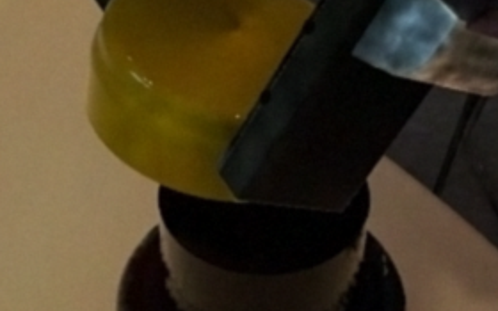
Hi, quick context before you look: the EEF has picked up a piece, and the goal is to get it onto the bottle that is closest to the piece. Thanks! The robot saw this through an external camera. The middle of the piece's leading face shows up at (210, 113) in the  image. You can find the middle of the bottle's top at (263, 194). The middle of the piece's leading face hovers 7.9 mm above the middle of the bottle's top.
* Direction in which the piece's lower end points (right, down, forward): [-0.17, 0.68, 0.71]
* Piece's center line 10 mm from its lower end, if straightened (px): (210, 63)
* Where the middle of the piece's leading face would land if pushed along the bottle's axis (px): (211, 150)
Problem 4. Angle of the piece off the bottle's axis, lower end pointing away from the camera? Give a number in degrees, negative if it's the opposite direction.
-4.2
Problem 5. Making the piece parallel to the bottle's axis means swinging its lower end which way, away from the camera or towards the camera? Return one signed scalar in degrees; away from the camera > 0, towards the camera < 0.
4.2
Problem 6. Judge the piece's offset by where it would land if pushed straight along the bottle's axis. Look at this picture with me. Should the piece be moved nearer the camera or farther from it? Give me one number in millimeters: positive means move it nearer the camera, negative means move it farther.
+10 mm
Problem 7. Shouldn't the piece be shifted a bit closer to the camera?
Yes
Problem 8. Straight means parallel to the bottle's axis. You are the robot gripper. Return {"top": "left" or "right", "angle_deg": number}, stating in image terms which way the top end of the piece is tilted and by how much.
{"top": "right", "angle_deg": 13.7}
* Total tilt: 14.3°
